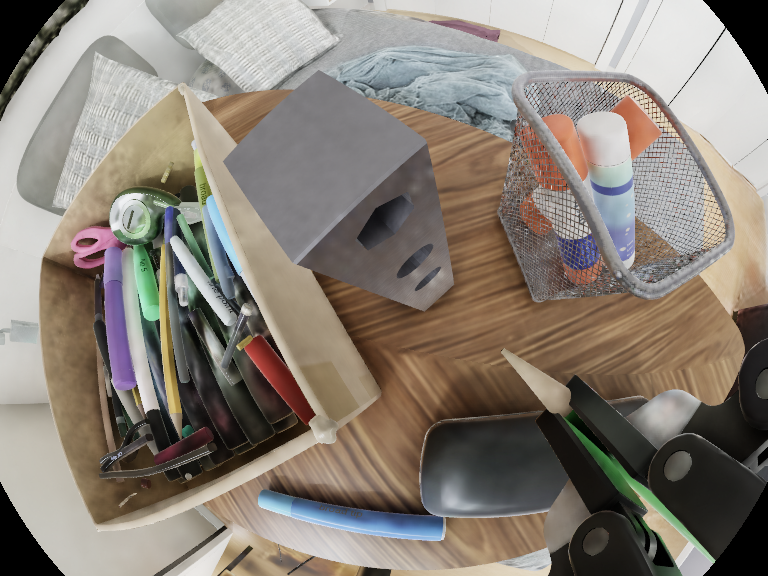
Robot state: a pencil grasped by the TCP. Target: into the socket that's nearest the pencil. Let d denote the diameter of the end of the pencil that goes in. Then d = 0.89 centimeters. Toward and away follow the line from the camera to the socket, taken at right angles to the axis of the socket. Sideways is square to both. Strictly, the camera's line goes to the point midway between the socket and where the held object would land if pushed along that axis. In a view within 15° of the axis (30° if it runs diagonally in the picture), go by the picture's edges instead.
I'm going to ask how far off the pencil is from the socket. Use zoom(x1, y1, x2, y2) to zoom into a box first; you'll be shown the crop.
zoom(290, 200, 570, 480)
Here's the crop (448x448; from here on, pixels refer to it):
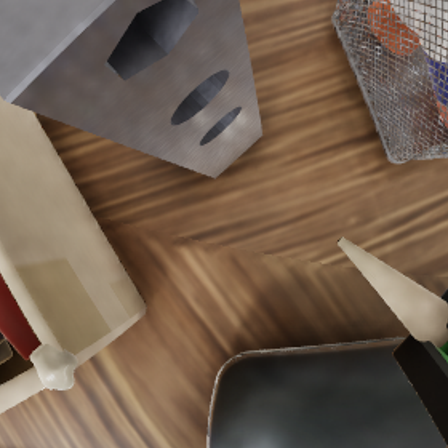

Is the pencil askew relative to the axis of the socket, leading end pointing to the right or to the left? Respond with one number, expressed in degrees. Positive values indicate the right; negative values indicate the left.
-8
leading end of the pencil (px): [339, 239]
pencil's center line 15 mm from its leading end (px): [403, 296]
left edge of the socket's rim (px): [171, 125]
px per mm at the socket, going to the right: 5.8
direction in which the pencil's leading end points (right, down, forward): [-0.71, -0.62, 0.33]
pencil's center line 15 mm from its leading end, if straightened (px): [394, 304]
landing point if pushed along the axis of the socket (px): [206, 93]
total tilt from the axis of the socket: 8°
